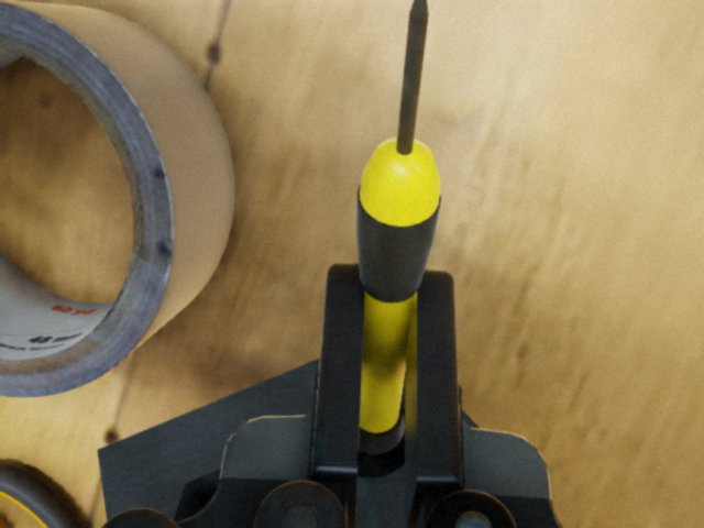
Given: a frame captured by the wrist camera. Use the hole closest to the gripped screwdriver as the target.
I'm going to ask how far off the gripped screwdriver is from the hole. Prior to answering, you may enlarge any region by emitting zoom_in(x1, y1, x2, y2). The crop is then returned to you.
zoom_in(180, 238, 470, 528)
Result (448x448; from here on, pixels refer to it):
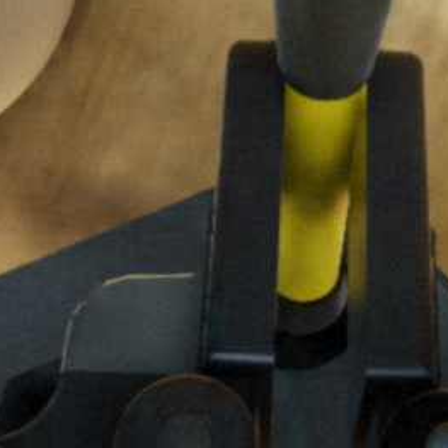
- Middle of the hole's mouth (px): [299, 309]
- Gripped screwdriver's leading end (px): [299, 297]
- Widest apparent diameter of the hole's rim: 134 px
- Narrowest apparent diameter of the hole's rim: 115 px
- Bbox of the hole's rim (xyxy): [234, 252, 366, 370]
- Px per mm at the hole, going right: 7.2
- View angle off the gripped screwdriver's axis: 26°
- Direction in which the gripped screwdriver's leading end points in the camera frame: [-0.03, 0.60, 0.80]
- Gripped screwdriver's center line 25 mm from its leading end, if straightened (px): [262, 194]
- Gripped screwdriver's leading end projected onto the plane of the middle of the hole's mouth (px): [303, 308]
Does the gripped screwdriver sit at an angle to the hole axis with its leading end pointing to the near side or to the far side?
Far side
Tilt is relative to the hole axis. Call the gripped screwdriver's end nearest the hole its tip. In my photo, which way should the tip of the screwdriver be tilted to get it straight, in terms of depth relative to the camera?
Toward the camera
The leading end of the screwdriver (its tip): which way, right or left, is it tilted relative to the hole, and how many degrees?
Left, 11°
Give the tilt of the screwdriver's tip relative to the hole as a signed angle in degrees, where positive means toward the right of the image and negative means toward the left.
-11°
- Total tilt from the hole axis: 14°
